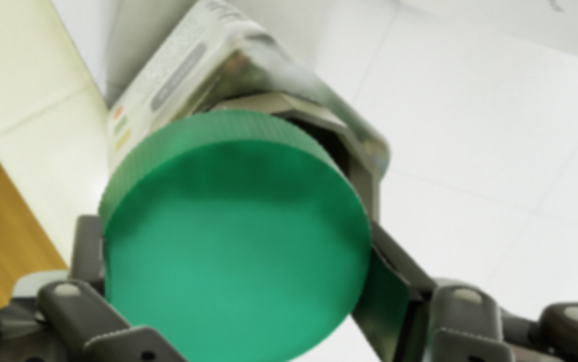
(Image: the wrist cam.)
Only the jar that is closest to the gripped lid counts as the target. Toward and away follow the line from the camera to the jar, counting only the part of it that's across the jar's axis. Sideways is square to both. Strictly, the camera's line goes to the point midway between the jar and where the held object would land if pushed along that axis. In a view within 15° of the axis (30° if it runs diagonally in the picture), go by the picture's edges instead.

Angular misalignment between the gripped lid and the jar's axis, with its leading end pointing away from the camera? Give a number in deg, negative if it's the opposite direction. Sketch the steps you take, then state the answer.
Leading end at (220, 231)
20 mm back along its center line: (233, 269)
If it were straight, that would be at (234, 267)
The difference has a component of 1.3 px away from the camera
At about 3.58 px/mm, that's 1.3 / 3.58 = 0.4 mm
Its back end leans asin(0.4 / 20) = 1° that way, so its leading end points toward the camera
Answer: -1
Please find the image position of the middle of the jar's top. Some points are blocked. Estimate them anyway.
(272, 218)
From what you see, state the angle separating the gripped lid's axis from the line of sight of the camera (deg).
29°
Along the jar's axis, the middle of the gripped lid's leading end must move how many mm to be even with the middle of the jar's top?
4.7 mm
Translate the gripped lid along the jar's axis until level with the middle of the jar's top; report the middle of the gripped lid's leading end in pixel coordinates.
(217, 223)
